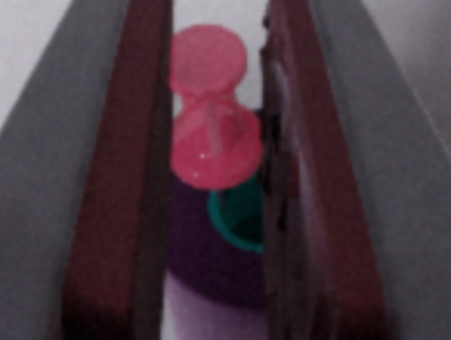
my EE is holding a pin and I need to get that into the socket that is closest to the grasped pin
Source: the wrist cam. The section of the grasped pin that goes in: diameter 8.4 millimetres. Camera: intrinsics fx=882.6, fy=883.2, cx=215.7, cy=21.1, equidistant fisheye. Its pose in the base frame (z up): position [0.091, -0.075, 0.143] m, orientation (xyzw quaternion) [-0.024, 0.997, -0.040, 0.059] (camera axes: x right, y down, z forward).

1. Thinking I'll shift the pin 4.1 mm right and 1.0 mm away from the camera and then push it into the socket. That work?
Yes. It's already straight, so go ahead.
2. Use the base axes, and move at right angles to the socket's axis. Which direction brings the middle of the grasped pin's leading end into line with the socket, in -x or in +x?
-x
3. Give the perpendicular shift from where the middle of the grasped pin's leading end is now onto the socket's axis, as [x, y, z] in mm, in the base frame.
[-3.9, -1.3, -1.0]
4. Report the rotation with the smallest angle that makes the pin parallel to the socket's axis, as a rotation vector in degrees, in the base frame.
[0, -1, -1]
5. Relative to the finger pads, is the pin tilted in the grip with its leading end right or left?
right
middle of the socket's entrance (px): (264, 202)
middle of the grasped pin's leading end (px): (224, 207)
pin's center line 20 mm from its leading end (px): (206, 83)
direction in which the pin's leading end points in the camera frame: [0.08, 0.67, 0.73]
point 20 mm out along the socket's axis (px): (260, 79)
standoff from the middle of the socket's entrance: 1.3 mm
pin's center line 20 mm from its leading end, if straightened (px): (211, 82)
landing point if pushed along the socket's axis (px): (224, 214)
